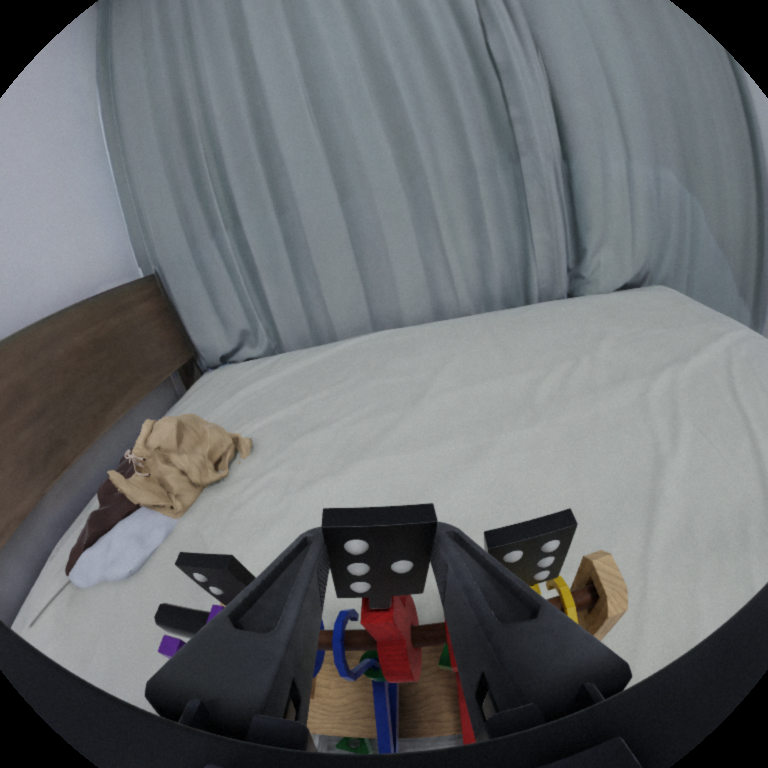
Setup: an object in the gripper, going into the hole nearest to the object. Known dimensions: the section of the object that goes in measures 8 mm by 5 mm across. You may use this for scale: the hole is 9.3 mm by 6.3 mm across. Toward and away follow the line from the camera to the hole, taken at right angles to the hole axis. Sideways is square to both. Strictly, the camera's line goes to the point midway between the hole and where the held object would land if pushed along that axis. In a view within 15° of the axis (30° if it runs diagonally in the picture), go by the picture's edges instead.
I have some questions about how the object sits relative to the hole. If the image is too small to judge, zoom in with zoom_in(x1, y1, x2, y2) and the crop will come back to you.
zoom_in(340, 550, 440, 650)
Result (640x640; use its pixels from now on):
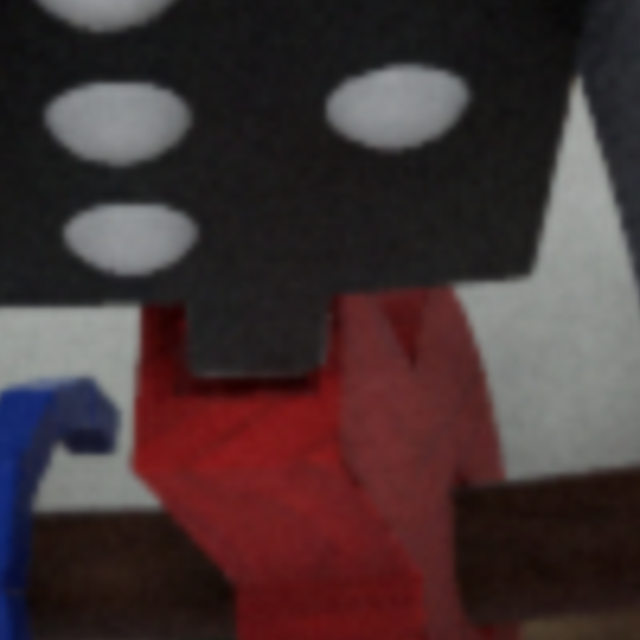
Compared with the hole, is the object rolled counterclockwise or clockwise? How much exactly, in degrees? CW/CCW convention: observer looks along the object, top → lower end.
counterclockwise, 5.3°
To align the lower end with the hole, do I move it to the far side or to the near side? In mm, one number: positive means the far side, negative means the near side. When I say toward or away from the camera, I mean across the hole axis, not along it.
+7.5
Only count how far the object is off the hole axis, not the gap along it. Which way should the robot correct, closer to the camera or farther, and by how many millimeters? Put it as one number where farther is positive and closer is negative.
+7.5 mm
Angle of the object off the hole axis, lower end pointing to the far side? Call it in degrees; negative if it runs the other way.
+7.2
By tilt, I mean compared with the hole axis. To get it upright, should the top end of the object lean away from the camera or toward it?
away
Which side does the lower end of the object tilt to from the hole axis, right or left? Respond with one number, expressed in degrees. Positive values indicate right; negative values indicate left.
-12.4
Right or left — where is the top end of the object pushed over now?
It is pushed over to the right.
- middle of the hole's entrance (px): [237, 348]
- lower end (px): [255, 355]
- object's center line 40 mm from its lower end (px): [253, 8]
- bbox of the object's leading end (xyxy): [196, 324, 316, 386]
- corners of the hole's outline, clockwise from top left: [167, 309], [311, 298], [310, 388], [161, 398]
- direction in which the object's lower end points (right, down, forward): [-0.01, 0.89, 0.45]
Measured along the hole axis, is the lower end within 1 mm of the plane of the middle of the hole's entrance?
no
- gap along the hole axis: 11.6 mm
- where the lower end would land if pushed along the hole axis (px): [301, 422]
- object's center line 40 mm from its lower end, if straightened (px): [41, 17]
